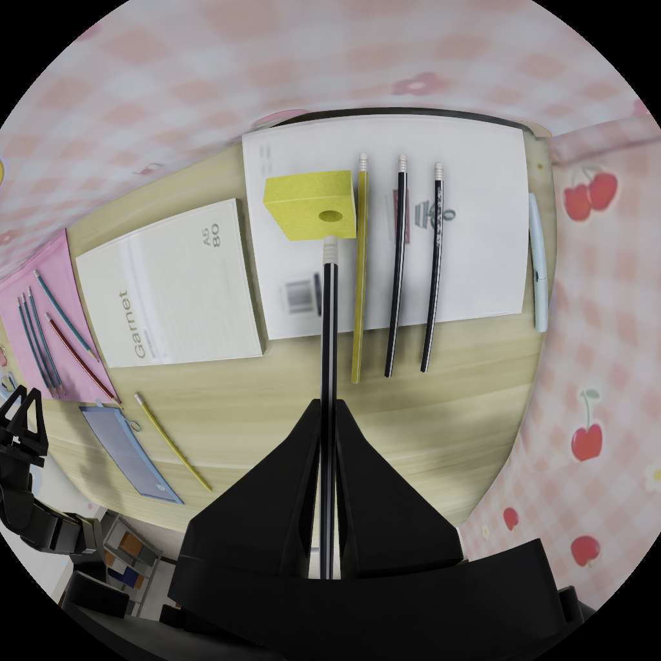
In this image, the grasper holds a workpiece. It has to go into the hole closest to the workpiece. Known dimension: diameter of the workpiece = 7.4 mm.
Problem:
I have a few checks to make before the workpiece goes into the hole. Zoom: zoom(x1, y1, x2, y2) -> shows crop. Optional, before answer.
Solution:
zoom(270, 210, 390, 330)
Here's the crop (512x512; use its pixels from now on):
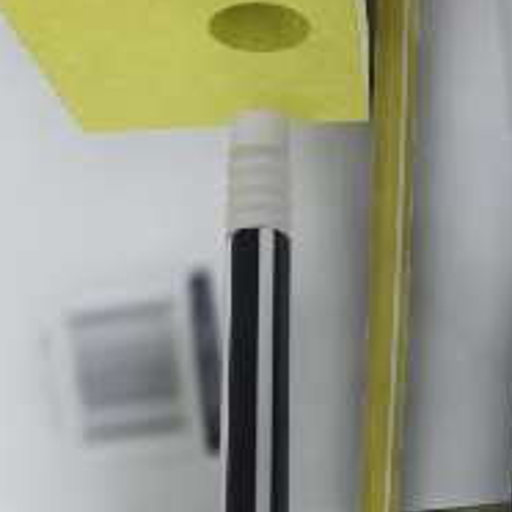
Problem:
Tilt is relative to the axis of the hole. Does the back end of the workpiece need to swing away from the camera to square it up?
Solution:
Yes
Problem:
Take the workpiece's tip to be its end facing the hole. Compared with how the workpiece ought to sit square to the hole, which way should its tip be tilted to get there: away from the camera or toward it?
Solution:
Toward it
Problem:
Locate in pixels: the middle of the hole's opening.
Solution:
(259, 28)
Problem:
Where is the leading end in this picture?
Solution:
(260, 119)
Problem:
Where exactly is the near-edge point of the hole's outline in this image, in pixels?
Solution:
(260, 2)
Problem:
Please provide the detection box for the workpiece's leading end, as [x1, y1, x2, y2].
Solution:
[231, 104, 289, 133]
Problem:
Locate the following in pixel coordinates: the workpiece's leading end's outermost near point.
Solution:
(260, 104)
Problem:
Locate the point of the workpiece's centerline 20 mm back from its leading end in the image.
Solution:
(257, 280)
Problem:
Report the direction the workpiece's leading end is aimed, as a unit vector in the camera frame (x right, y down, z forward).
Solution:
[0.01, -0.99, 0.17]
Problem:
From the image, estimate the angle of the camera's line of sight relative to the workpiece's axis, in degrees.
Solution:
60.5
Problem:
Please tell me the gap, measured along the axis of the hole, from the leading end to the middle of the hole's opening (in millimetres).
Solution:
11.9
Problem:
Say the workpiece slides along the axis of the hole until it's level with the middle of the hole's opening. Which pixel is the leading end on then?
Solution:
(262, 29)
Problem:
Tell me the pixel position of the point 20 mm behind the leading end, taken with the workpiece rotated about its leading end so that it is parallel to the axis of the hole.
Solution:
(256, 285)
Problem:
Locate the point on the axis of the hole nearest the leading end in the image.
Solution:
(257, 118)
